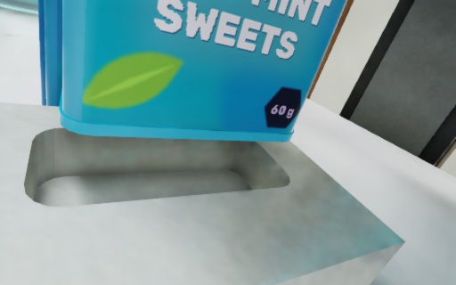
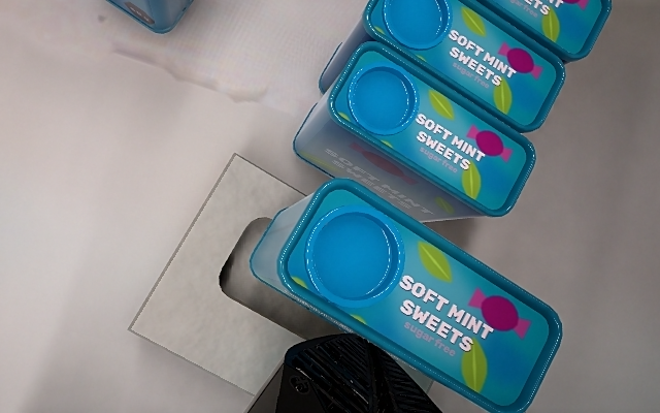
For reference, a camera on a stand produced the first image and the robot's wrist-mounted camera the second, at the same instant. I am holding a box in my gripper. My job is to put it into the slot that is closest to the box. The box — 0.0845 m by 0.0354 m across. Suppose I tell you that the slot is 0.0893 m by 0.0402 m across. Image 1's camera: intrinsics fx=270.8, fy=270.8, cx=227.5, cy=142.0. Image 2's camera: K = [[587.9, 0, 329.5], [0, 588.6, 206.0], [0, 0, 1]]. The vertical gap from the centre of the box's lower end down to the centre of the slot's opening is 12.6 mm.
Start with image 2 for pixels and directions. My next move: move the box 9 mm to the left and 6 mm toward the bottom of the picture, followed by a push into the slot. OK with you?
Yes. It's already straight, so go ahead.
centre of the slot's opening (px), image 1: (178, 158)
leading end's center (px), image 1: (189, 116)
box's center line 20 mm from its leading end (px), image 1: (201, 65)
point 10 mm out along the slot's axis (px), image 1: (183, 135)
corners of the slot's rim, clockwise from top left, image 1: (35, 126), (250, 134), (299, 185), (18, 211)
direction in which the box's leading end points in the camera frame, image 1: [-0.27, 0.86, 0.43]
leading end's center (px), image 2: (344, 284)
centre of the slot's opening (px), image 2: (318, 296)
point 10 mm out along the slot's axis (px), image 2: (322, 298)
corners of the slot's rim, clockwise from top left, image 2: (256, 209), (419, 304), (379, 380), (210, 287)
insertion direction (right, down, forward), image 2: [-0.20, 0.06, 0.98]
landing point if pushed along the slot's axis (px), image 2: (338, 282)
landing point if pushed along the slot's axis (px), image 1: (182, 144)

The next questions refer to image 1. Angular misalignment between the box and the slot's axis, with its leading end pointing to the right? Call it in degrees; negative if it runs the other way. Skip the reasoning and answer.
1

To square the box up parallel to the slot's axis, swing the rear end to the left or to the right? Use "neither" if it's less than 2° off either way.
neither

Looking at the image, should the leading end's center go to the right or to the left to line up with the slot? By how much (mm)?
1 mm left
